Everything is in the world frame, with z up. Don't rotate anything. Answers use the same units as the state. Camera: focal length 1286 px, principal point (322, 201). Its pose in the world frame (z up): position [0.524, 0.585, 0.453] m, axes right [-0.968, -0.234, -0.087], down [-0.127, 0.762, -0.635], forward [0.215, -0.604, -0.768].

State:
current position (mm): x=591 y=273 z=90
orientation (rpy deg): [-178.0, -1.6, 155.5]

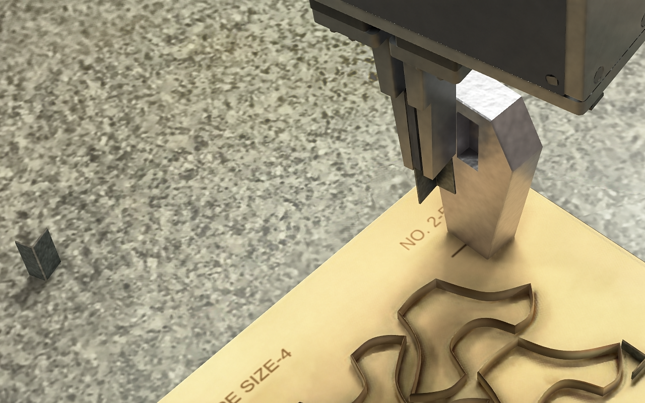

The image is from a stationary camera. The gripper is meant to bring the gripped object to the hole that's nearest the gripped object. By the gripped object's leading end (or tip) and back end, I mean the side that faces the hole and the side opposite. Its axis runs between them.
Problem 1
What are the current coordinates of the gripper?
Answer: x=591 y=273 z=90
